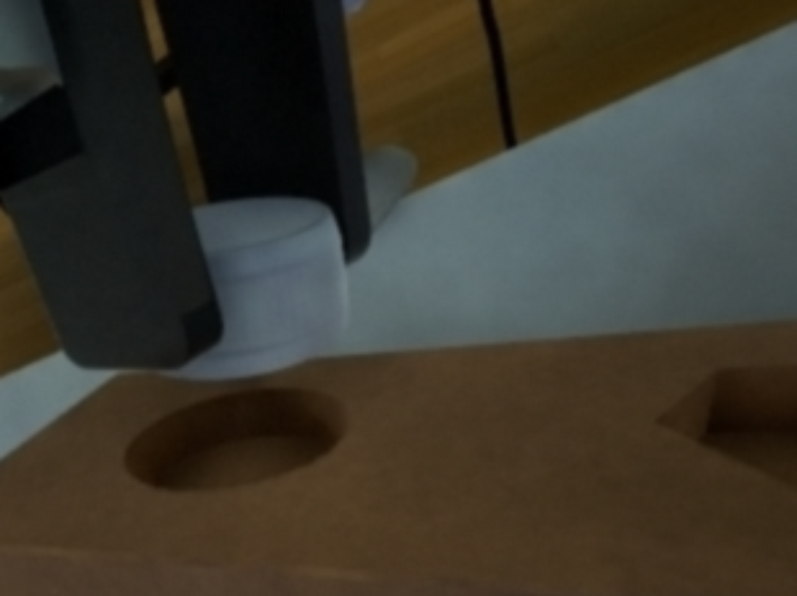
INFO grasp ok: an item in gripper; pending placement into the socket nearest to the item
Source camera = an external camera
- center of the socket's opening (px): x=234, y=432
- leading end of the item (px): x=237, y=330
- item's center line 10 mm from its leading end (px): x=227, y=250
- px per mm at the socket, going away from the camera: 3.0
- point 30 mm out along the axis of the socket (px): x=181, y=181
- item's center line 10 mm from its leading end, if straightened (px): x=221, y=249
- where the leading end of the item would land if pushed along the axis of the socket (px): x=252, y=412
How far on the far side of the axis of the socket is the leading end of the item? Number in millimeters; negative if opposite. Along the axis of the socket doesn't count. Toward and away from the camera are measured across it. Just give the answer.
5.5
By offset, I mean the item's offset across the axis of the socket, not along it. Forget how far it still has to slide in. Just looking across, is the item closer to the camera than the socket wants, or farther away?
farther away
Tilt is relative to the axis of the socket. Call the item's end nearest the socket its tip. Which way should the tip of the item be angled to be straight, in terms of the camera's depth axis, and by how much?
Toward the camera, 7°
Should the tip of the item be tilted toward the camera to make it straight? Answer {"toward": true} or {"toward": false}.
{"toward": true}
